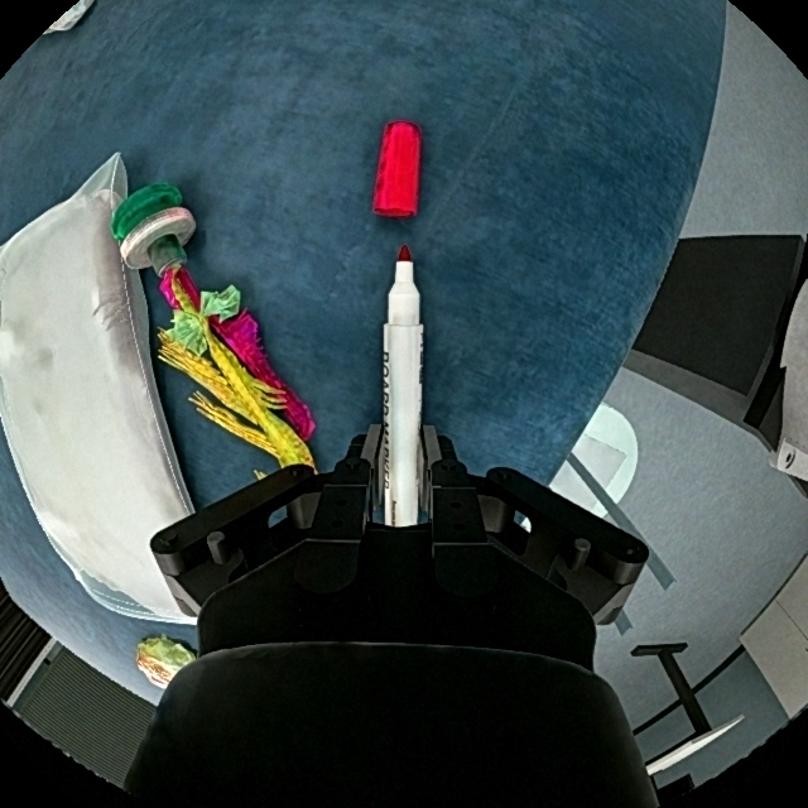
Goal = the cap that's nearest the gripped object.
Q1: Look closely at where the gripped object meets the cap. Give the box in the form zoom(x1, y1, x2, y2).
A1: zoom(340, 200, 480, 340)
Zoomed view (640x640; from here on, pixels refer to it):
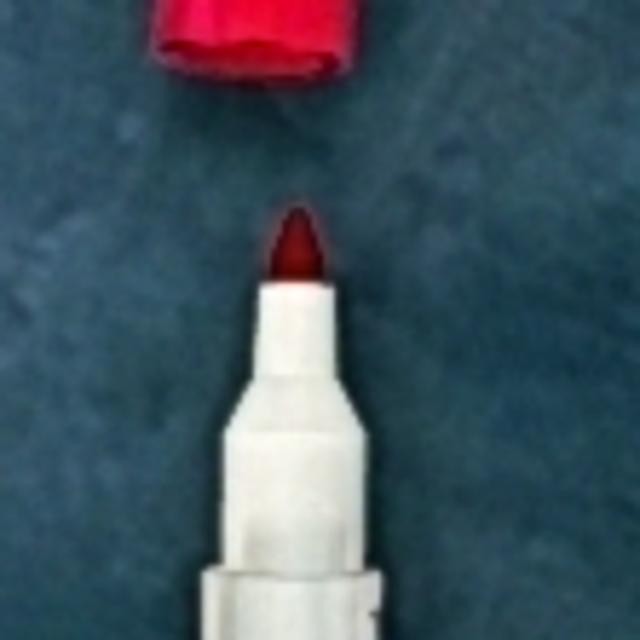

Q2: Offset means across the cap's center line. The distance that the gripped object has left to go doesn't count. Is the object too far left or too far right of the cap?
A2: right

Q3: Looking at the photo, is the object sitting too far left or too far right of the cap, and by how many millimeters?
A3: Too far right, 5.2 mm

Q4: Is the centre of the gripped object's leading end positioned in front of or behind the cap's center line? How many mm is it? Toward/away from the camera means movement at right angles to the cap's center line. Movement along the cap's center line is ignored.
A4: Hard to tell from this view: probably between 7.0 mm in front and 4.0 mm behind. I'd look again from closer, or from another side.

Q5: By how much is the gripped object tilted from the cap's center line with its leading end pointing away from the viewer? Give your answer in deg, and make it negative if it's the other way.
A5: 2

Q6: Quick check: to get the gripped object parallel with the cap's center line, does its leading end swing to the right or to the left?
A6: Right
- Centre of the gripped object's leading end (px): x=297, y=208
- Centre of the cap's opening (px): x=251, y=59
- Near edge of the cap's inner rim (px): x=251, y=44
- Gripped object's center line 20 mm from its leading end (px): x=294, y=434
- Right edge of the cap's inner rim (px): x=325, y=65
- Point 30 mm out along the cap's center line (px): x=222, y=389
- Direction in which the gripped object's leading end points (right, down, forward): [0.01, -0.95, -0.30]
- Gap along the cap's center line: 13.5 mm
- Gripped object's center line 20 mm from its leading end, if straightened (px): x=278, y=433
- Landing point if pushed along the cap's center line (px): x=311, y=60
